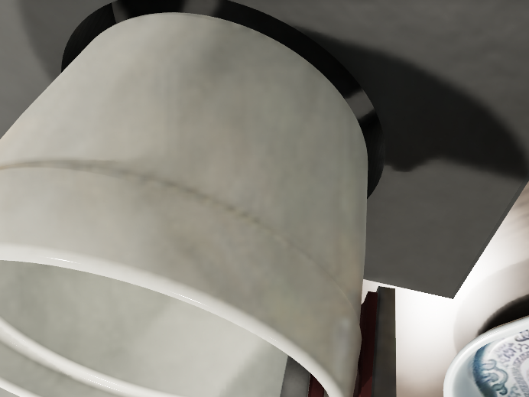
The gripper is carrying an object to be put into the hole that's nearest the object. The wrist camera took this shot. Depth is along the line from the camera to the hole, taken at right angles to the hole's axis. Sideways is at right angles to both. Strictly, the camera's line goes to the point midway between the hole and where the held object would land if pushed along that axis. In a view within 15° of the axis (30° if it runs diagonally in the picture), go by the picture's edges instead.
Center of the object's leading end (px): (227, 135)
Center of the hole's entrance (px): (227, 136)
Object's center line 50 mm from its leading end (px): (160, 309)
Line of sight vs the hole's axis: 50.6 deg
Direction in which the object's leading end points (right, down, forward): [0.17, -0.84, 0.51]
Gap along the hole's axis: 3 mm
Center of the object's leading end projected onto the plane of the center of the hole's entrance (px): (230, 126)
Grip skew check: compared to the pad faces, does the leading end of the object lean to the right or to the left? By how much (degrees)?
Right, 6.3 deg
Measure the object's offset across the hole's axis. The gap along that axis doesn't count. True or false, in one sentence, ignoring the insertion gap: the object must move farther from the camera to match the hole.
True, it must move farther from the camera.
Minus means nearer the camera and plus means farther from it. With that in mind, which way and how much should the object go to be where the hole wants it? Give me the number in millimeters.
+4 mm
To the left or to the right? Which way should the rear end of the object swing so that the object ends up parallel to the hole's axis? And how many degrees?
Right, 1.7 deg
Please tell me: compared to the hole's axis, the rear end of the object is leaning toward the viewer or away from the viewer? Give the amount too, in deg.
Toward, 0.7 deg
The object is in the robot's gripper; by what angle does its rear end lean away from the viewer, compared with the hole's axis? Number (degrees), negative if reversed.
-0.7
